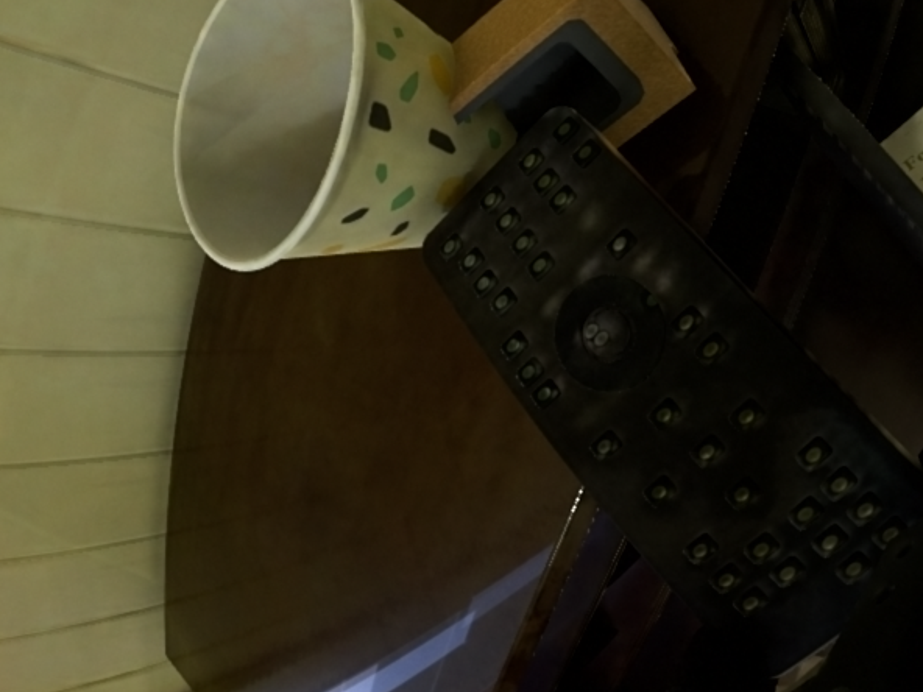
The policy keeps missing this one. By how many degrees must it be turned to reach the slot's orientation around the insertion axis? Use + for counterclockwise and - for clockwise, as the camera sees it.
3.8°
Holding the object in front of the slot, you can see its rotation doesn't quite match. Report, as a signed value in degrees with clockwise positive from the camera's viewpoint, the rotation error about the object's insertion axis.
+3.8 degrees
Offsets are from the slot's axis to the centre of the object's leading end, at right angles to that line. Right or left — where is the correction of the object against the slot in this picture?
Right
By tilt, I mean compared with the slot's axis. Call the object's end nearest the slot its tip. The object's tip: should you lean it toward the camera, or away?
away
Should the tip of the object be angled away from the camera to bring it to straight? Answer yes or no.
yes
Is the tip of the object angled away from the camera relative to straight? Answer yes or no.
no
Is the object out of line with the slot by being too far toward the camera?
No
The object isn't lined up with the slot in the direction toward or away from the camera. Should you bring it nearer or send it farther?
Nearer
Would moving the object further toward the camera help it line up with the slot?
Yes
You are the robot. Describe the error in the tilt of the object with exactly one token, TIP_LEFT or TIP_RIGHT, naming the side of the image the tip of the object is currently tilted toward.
TIP_LEFT
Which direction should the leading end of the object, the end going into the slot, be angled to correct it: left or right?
right
